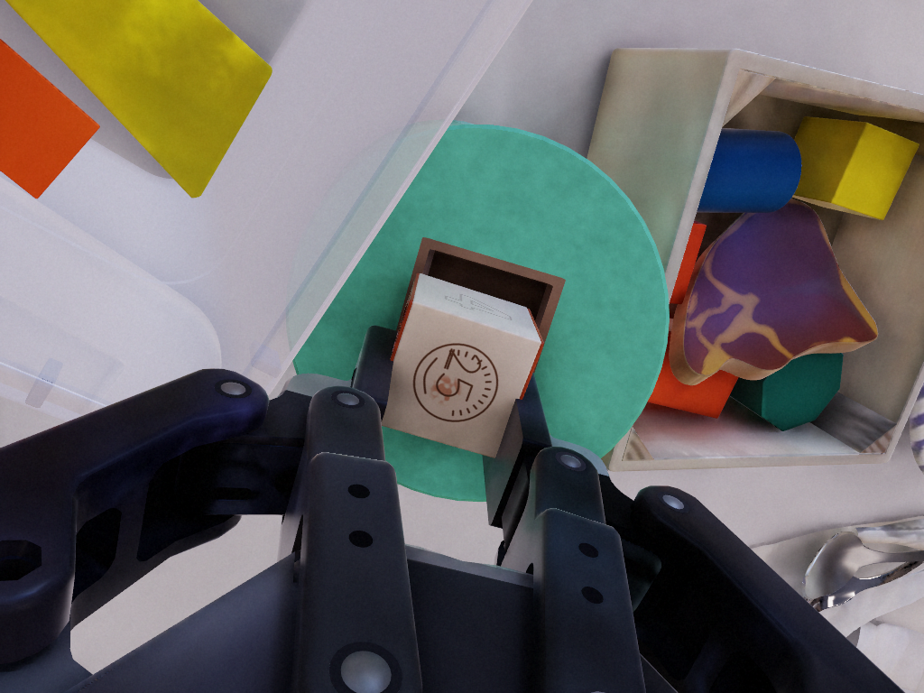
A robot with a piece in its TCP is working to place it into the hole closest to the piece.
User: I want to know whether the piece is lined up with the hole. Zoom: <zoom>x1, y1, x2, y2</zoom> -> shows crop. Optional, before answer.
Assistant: <zoom>310, 150, 640, 480</zoom>
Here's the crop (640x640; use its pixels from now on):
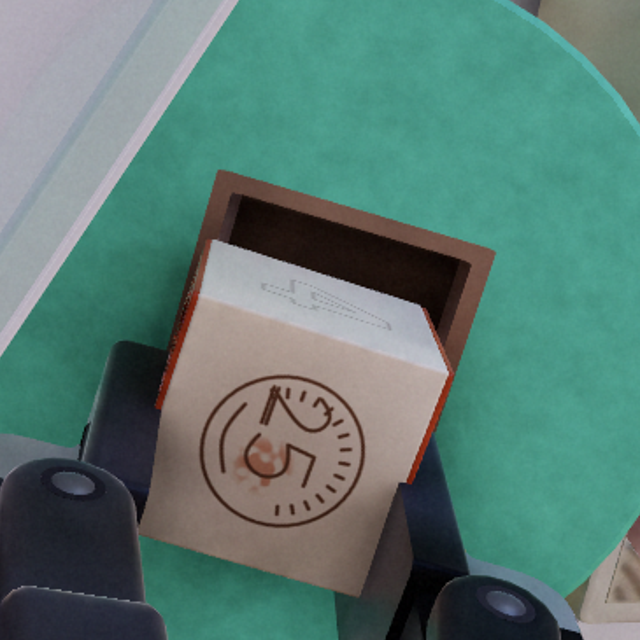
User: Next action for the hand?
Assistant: Tilt the piece's back end 6 degrees left and 5 degrees up in the image, pivoting on its leading end. Roll it 3 degrees counterclockwise, as seen from its back end. Shift the piece 4.4 mm right and 4.0 mm up in the image. Then push it straight in.
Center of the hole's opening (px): [316, 340]
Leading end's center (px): [281, 373]
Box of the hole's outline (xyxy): [168, 190, 472, 483]
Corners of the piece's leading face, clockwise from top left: [205, 235], [426, 306], [352, 502], [140, 438]
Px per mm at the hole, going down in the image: 7.5
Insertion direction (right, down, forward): [0.07, -0.23, 0.97]
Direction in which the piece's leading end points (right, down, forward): [-0.03, -0.30, 0.95]
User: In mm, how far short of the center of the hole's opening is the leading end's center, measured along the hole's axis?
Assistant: Hard to tell from nearly end-on: about 0 to 17 mm. A side view would settle it.
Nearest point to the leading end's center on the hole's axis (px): [315, 343]
